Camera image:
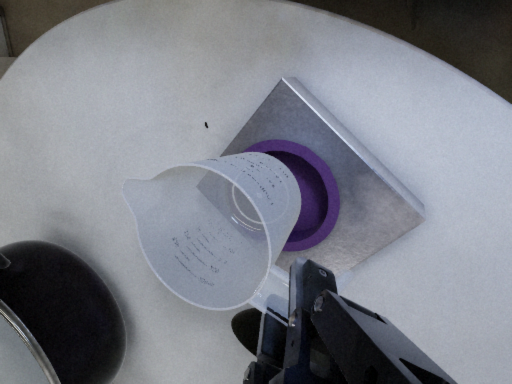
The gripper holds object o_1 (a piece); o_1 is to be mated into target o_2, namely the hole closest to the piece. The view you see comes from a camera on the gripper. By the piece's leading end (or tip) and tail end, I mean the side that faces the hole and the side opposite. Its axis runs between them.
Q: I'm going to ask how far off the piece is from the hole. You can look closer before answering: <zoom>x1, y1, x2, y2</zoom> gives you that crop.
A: <zoom>170, 100, 360, 290</zoom>
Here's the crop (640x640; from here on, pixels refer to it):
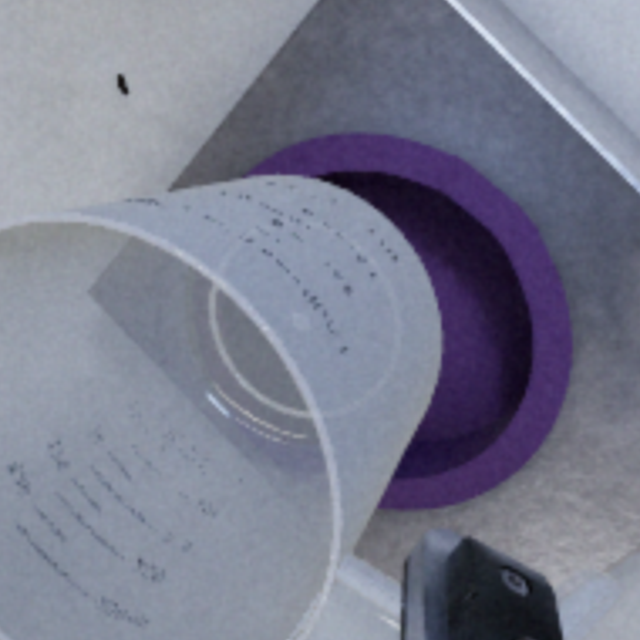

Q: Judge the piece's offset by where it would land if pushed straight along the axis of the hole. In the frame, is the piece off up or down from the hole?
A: up

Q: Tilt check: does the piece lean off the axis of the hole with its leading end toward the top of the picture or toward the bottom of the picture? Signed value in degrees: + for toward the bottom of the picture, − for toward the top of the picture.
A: 3

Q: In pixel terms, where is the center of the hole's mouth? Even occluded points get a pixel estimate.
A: [369, 332]

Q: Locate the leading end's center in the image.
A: [303, 320]

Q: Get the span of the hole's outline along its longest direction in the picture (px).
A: 329

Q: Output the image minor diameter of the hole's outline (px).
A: 289

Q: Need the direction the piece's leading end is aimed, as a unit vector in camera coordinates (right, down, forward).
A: [0.39, -0.27, 0.88]

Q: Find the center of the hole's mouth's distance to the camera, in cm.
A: 24.0 cm

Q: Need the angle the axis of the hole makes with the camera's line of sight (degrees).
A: 29

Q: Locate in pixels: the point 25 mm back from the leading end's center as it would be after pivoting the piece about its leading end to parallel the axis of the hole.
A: [254, 361]

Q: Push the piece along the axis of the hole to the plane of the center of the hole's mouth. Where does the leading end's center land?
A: [312, 312]
